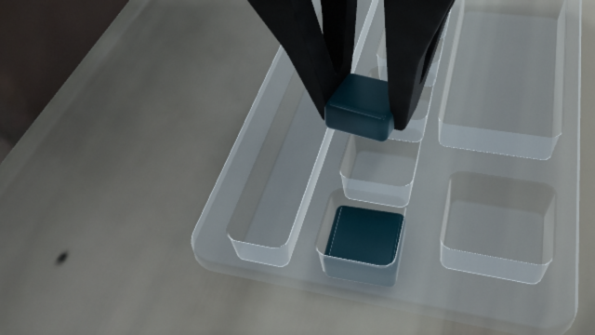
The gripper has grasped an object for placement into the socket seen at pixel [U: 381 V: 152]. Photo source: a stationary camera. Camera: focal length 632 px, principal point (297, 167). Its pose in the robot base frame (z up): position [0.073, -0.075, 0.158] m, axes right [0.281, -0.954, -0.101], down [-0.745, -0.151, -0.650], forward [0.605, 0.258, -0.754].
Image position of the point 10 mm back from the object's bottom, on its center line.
(367, 92)

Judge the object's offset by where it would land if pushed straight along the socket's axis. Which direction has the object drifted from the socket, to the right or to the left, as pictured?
It has drifted to the left.

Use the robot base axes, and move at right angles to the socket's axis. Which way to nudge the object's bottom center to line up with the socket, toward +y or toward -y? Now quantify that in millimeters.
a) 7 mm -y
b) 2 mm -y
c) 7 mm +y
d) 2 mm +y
a

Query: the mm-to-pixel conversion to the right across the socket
3.3

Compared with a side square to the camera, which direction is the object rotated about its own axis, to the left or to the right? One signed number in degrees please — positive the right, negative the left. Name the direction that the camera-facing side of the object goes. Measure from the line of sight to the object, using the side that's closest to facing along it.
-19.3

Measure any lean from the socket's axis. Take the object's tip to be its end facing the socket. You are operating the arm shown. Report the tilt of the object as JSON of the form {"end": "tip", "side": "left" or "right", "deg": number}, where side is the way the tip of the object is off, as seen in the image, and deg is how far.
{"end": "tip", "side": "left", "deg": 3.6}

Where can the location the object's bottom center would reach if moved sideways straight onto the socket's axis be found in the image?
(381, 144)

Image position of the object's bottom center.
(365, 119)

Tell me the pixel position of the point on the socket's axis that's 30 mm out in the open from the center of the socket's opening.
(381, 78)

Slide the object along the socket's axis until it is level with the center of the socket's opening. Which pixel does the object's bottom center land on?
(366, 127)

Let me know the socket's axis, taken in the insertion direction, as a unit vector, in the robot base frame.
[0.00, 0.00, -1.00]

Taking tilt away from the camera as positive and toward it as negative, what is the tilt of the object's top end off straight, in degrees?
+9.5°

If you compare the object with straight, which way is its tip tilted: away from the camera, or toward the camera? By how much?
Toward the camera, 9.5 degrees

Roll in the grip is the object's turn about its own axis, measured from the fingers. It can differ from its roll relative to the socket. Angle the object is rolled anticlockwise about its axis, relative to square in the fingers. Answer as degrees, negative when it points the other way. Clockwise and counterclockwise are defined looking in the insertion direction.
-1.5

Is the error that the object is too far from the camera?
Yes

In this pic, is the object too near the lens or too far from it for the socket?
Too far

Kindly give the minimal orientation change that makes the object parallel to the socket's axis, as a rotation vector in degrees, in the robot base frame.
[-1, -10, 0]

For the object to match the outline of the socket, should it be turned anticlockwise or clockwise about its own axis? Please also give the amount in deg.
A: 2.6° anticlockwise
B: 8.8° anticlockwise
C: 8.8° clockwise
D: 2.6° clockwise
B

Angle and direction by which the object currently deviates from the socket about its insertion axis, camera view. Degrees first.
8.8° clockwise
